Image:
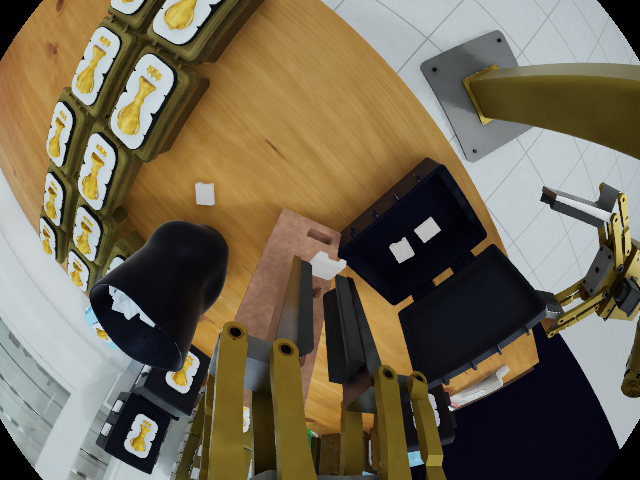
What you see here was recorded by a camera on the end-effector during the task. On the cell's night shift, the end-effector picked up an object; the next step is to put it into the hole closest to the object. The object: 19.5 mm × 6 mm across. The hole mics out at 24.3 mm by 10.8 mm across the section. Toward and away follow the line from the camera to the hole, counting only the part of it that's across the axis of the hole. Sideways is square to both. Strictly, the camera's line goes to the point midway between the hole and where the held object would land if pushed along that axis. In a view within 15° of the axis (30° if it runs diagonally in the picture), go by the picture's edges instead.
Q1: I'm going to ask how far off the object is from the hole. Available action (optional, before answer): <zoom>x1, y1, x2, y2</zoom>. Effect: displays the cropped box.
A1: <zoom>250, 230, 350, 330</zoom>
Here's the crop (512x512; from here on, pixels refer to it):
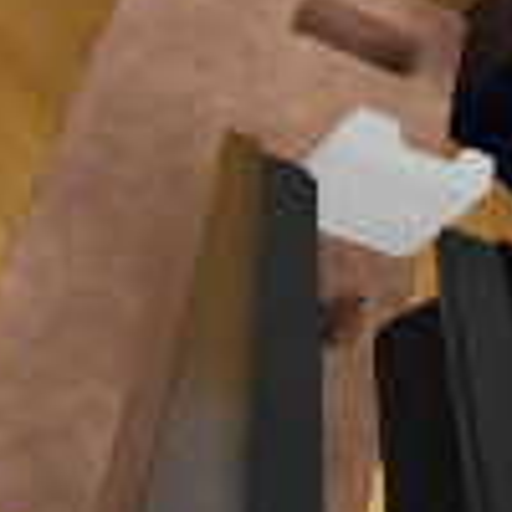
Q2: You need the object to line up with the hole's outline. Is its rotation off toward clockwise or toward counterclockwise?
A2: It's off toward counterclockwise.
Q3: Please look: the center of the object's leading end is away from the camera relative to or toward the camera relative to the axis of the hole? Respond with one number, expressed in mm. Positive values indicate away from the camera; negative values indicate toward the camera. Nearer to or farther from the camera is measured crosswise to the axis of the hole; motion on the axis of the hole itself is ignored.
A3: 0
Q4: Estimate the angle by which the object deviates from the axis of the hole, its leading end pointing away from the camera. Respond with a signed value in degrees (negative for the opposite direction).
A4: +7.9
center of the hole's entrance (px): (286, 295)
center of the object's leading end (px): (348, 217)
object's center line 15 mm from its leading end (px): (393, 174)
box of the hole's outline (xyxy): [202, 242, 365, 351]
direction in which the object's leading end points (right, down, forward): [-0.37, 0.45, 0.81]
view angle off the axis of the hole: 33.3 degrees
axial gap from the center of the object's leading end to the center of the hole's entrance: 23 mm
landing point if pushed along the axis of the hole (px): (287, 294)
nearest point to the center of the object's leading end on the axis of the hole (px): (346, 218)
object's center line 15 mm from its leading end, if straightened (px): (395, 158)
